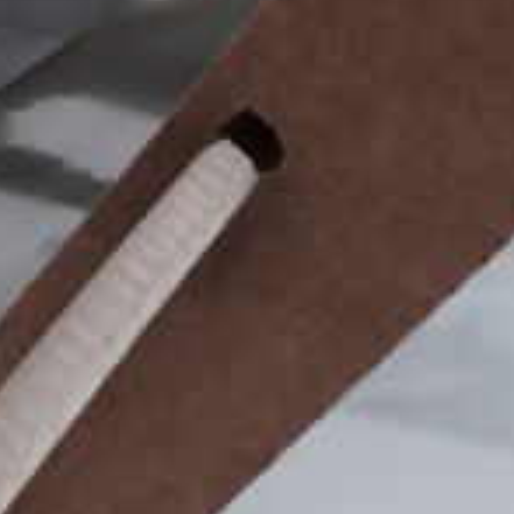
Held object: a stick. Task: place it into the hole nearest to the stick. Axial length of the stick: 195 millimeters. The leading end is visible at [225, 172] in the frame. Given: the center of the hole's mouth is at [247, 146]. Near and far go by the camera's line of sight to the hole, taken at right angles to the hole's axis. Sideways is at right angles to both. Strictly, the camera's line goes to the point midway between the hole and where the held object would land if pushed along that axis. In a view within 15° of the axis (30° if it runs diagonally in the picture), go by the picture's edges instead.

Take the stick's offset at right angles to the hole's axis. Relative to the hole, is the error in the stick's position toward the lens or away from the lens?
Away from the lens
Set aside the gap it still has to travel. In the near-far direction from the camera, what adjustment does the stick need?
Move it nearer the camera.
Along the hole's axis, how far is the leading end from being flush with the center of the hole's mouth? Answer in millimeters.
2 mm
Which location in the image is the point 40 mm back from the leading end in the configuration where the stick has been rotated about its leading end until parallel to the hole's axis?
[64, 368]
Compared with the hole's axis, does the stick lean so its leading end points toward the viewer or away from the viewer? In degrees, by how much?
0°
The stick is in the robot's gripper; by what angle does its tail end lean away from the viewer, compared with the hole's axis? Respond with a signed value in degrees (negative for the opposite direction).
0
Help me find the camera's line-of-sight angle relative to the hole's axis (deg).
31°
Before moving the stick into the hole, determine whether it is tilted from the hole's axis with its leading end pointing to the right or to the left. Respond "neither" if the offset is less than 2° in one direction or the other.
neither
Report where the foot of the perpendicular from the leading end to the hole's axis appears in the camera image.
[242, 153]
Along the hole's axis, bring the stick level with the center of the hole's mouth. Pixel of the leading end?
[231, 165]
